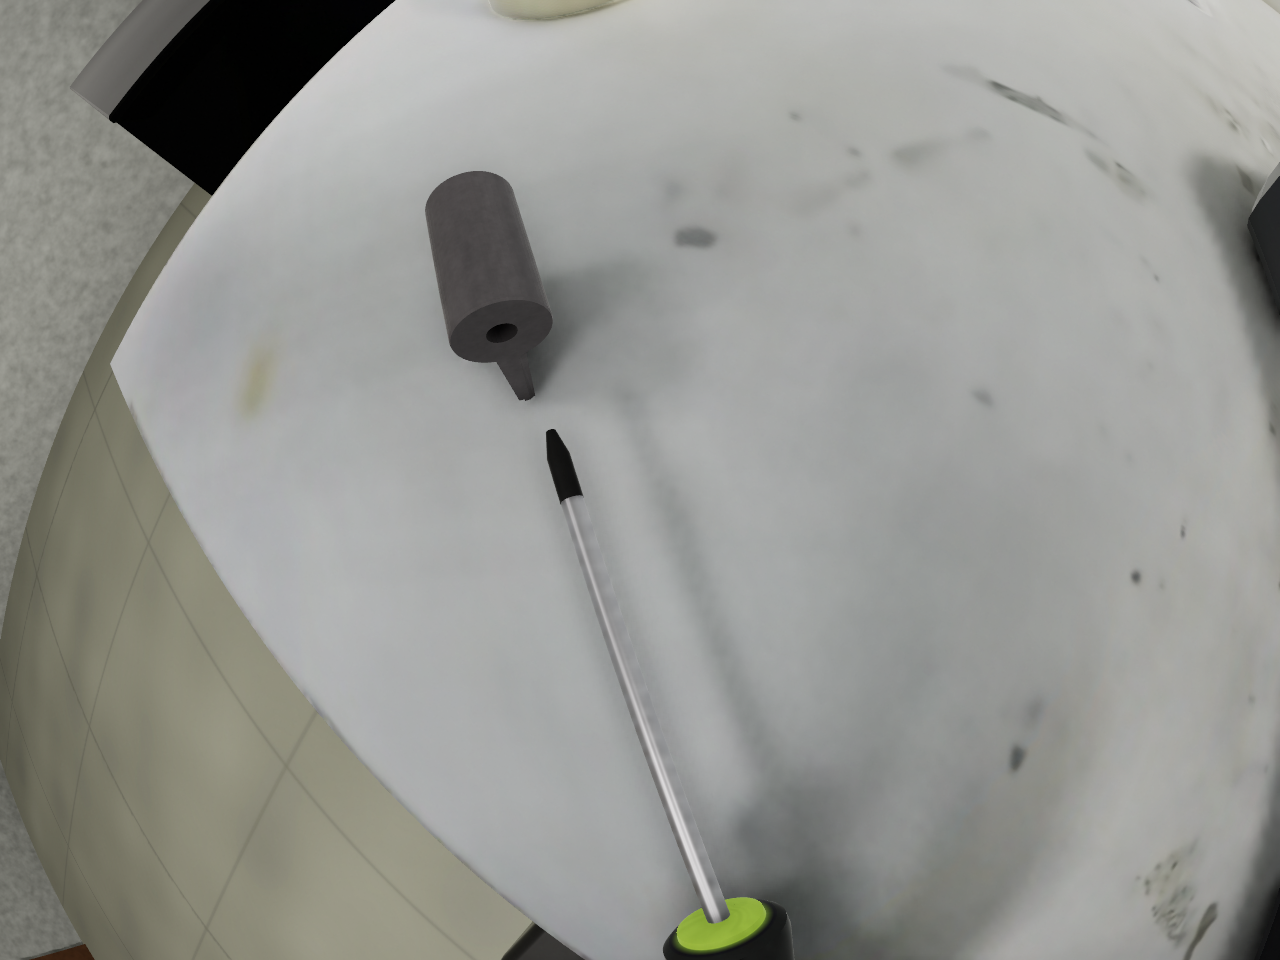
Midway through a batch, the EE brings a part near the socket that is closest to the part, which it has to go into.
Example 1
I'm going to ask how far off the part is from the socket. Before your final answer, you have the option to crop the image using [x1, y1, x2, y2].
[340, 260, 670, 590]
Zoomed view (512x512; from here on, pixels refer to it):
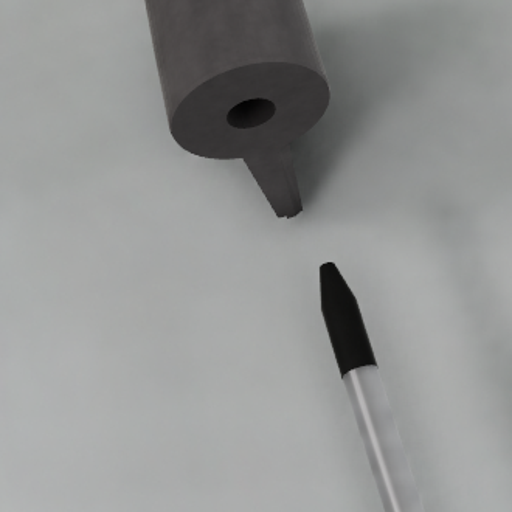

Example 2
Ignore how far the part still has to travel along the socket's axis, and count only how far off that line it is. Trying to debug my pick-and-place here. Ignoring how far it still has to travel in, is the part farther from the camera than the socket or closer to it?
Farther

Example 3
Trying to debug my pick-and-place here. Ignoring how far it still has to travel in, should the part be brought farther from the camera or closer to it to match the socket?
Closer

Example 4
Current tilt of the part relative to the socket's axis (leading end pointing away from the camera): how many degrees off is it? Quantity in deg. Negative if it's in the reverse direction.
1

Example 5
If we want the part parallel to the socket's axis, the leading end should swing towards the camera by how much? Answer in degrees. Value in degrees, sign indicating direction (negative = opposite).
1

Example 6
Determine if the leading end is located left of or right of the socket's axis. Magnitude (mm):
right, 4.0 mm

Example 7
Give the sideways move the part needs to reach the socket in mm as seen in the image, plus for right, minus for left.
-4.0 mm

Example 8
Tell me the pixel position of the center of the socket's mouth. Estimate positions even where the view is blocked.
(251, 113)

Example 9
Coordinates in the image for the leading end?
(325, 262)

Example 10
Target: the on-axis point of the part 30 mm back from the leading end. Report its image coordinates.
(398, 491)

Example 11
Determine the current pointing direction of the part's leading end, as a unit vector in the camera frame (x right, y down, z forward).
[-0.32, -0.90, 0.28]

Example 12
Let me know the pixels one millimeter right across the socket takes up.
7.7

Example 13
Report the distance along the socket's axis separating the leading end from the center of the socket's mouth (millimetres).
21.4 mm

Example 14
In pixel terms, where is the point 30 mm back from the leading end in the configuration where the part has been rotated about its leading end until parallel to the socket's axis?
(397, 492)

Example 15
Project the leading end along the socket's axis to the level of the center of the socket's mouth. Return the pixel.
(285, 123)

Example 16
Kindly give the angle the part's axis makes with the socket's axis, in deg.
1°
